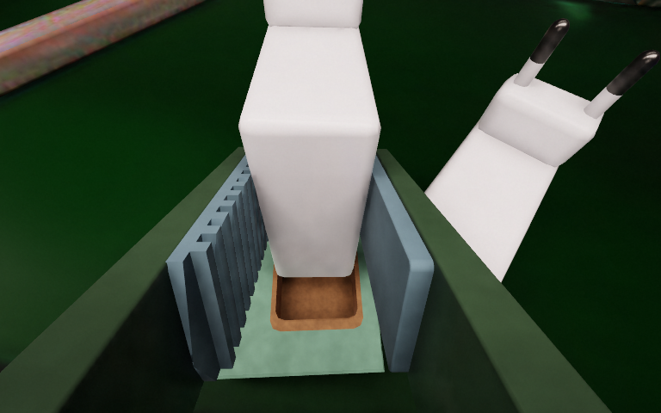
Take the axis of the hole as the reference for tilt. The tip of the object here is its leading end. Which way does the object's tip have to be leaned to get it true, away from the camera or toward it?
Away

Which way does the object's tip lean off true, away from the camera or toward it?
Toward

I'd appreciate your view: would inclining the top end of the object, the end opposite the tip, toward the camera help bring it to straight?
Yes

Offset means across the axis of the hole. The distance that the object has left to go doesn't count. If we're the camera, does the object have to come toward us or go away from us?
toward us

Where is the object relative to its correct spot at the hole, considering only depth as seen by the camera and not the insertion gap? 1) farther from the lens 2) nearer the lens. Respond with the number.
1

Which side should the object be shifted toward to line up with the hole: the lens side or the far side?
the lens side
